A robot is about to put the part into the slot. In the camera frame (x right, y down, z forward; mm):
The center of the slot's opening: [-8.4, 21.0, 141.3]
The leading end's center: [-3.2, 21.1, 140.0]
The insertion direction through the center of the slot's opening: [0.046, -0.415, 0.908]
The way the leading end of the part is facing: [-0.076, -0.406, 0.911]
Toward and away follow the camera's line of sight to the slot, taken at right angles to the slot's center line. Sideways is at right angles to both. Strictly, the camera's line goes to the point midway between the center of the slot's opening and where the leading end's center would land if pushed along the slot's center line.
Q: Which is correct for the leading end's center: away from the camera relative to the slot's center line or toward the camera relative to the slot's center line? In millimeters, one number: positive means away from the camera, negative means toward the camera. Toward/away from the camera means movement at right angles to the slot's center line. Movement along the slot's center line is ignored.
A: -1
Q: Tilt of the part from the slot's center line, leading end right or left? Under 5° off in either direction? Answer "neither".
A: Left
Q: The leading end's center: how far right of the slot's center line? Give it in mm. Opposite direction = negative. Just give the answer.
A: +5
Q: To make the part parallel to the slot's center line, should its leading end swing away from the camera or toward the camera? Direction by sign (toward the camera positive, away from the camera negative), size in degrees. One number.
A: +2
